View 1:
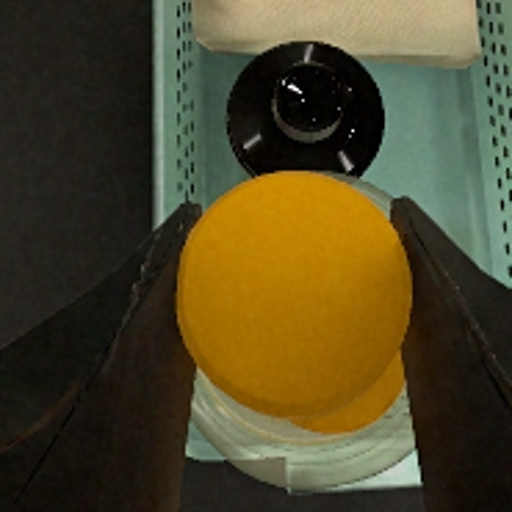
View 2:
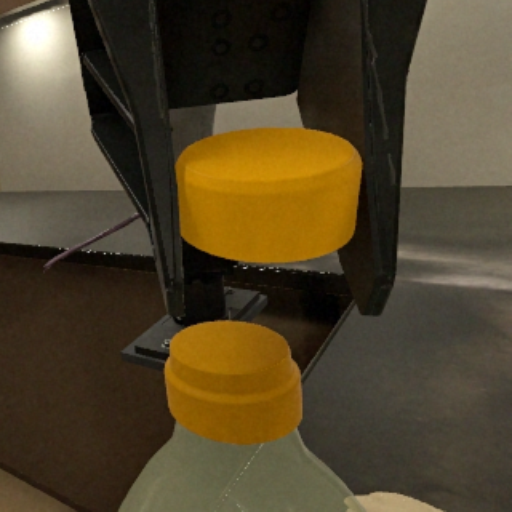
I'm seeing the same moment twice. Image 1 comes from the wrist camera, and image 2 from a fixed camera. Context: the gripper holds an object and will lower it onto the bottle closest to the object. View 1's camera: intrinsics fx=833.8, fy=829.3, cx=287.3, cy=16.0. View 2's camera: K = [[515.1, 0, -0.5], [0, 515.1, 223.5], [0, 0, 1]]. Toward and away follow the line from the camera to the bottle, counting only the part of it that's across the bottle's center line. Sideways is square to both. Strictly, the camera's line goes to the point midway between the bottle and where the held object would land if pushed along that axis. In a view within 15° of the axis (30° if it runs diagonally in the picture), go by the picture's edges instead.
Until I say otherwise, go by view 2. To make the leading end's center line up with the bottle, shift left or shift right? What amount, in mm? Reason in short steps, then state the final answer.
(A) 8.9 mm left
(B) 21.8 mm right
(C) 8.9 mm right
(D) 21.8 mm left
Leading end at [260, 223], bottle at [226, 344]
Gap along the axis ≈ 33.1 mm
Pushed straight on, it lands at [270, 365]
Its miss has a component of 41.8 px right
Scale that way ≈ 4.71 px/mm
Offset = 41.8 / 4.71 = 8.9 mm
Final answer: A
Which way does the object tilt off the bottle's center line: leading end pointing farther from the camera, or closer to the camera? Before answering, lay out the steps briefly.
If it were straight, the object would be seen about 74° from end-on
It's seen about 63° from end-on
Its tail end leans 74 - 63 = 11° closer to the camera, so its leading end points farther from the camera
Final answer: Farther
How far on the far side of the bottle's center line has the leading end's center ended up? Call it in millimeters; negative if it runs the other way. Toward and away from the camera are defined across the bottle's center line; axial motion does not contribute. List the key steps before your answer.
Leading end at [260, 223], bottle at [226, 344]
Gap along the axis ≈ 33.1 mm
Pushed straight on, it lands at [270, 365]
Its miss has a component of 20.1 px closer to the camera
Scale that way ≈ 2.13 px/mm
Offset = 20.1 / 2.13 = 9.4 mm
Final answer: -9.4
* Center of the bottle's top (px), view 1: [333, 351]
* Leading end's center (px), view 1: [295, 301]
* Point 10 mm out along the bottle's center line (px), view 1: [337, 356]
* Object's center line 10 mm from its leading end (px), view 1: [293, 290]
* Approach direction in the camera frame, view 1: [-0.02, 0.29, 0.96]
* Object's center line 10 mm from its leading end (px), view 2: [261, 179]
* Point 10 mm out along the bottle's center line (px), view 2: [223, 306]
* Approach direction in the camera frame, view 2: [0.18, 0.96, 0.22]
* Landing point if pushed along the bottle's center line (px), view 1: [290, 294]
